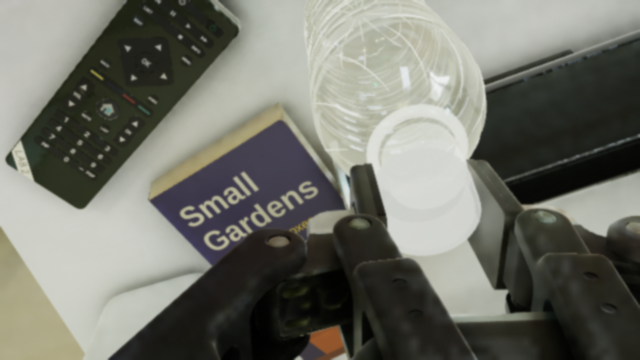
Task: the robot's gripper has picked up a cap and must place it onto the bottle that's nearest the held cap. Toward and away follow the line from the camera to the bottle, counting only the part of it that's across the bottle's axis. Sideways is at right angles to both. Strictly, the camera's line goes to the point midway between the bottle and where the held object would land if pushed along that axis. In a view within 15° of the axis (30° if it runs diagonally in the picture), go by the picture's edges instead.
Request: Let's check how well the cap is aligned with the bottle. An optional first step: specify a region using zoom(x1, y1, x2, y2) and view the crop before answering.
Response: zoom(310, 110, 490, 290)
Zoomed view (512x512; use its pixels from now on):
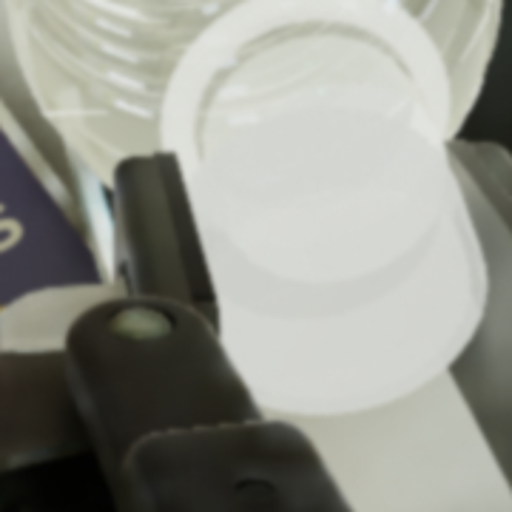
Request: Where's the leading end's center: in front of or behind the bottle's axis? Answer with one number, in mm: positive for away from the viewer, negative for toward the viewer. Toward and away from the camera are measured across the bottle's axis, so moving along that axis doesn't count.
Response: 1.0
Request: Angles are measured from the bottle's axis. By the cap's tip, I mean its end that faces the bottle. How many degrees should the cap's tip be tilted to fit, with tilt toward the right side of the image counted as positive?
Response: -4°
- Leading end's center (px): (314, 224)
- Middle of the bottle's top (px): (333, 186)
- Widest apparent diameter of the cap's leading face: 291 px
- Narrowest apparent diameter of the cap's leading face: 222 px
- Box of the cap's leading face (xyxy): [171, 105, 459, 332]
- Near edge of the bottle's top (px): (295, 91)
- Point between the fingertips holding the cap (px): (298, 235)
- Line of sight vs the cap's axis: 39 degrees
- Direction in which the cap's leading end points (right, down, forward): [-0.02, -0.60, 0.80]
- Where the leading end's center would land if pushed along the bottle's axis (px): (307, 205)
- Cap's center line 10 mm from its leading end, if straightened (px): (335, 278)
